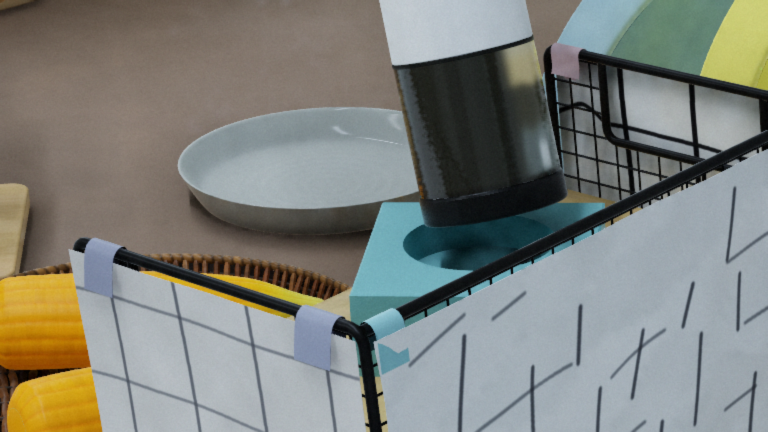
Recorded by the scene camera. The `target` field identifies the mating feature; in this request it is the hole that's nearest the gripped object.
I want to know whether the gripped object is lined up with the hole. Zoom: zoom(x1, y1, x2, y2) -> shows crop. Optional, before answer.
zoom(320, 0, 690, 370)
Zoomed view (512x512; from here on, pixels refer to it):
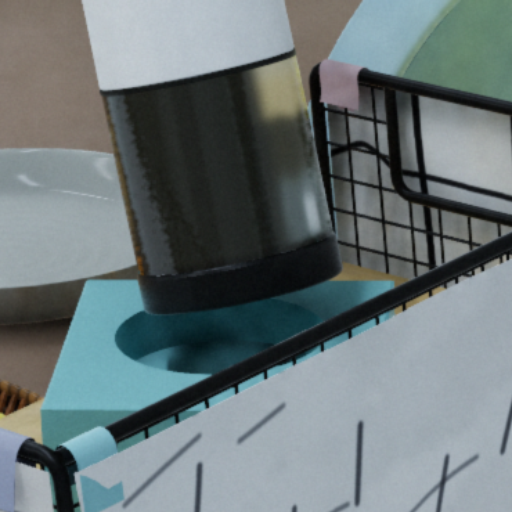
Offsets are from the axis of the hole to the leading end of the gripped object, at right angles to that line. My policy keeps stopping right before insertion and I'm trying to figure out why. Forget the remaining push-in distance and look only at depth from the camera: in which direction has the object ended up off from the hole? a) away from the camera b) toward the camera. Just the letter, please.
a
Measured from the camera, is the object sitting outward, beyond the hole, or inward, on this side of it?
Outward
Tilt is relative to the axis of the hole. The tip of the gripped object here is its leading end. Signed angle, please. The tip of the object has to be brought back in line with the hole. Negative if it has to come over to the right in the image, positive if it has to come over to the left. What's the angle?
10°
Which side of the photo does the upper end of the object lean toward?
The left.
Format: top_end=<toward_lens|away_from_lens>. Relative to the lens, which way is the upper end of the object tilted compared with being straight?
top_end=away_from_lens
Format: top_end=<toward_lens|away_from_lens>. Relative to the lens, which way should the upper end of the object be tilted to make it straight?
top_end=toward_lens
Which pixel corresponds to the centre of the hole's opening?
(220, 333)
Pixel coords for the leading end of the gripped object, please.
(244, 291)
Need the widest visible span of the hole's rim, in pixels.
211 px
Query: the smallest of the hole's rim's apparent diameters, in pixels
78 px
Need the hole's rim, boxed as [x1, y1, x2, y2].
[115, 295, 326, 374]
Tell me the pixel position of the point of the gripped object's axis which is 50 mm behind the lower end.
(209, 129)
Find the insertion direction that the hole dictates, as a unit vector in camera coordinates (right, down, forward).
[0.05, 0.93, 0.36]
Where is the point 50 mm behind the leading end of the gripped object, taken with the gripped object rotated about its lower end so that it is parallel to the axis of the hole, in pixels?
(238, 134)
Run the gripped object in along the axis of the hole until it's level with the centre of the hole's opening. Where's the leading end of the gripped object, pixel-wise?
(245, 326)
